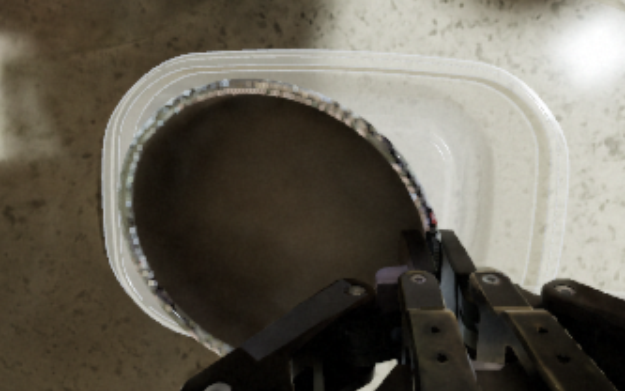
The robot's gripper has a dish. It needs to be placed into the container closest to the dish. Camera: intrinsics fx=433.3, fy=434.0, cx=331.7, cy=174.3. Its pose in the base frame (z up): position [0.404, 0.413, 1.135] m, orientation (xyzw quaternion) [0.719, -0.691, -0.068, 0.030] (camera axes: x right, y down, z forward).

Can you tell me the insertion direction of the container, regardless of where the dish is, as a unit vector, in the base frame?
[0.00, 0.00, -1.00]

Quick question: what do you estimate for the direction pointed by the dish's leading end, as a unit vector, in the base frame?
[0.26, -0.19, -0.95]

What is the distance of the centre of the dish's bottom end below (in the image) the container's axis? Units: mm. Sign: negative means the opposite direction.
-2.5

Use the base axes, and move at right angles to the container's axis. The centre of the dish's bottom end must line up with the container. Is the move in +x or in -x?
-x

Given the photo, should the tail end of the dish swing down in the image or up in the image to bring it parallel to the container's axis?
up

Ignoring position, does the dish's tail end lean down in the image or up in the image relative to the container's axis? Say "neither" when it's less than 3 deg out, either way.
down

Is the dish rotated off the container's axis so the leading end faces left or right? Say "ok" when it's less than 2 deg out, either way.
right
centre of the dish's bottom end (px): x=289, y=219
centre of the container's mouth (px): x=327, y=209
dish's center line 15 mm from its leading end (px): x=277, y=236
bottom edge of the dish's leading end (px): x=300, y=316
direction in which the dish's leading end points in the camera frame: [0.25, -0.38, 0.89]
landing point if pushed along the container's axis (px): x=299, y=204
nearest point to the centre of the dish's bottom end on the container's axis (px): x=323, y=224
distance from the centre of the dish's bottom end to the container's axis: 15.3 mm
